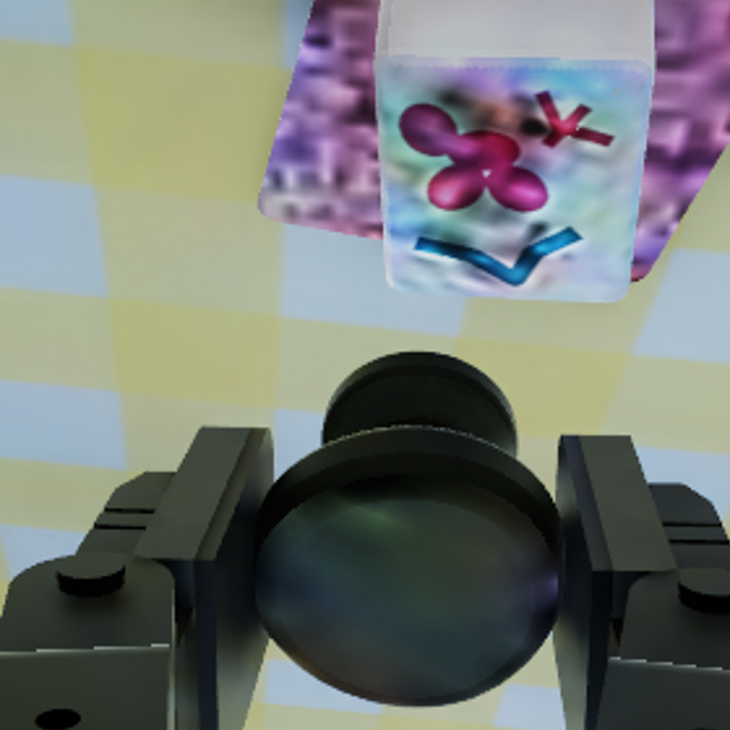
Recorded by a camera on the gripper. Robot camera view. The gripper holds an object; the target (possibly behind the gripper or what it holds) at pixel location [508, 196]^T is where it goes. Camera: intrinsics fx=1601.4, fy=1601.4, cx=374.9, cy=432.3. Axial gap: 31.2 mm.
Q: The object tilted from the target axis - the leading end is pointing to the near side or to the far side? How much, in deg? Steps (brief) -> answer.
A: If it were straight, the object would be seen about 58° from end-on
It's seen about 35° from end-on
Its back end leans 58 - 35 = 23° to the near side, so its leading end points to the far side
=> 23° to the far side
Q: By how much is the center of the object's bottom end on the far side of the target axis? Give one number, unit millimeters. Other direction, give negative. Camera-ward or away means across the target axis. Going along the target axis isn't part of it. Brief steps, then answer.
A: Leading end at (420, 430), target at (508, 196)
Gap along the axis ≈ 31.2 mm
Pushed straight on, it lands at (437, 205)
Its miss has a component of 13.2 px to the far side
Scale that way ≈ 5.55 px/mm
Offset = 13.2 / 5.55 = 2.4 mm
=> +2.4
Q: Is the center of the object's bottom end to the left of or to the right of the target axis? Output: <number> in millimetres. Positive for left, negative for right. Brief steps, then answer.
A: Leading end at (420, 430), target at (508, 196)
Gap along the axis ≈ 31.2 mm
Pushed straight on, it lands at (437, 205)
Its miss has a component of 70.3 px left
Scale that way ≈ 8.56 px/mm
Offset = 70.3 / 8.56 = 8.2 mm
=> +8.2
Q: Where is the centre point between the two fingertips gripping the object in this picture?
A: (412, 547)
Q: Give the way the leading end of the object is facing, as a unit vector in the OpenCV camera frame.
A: [0.05, -0.57, 0.82]
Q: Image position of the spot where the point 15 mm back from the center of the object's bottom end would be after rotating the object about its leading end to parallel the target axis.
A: (411, 554)
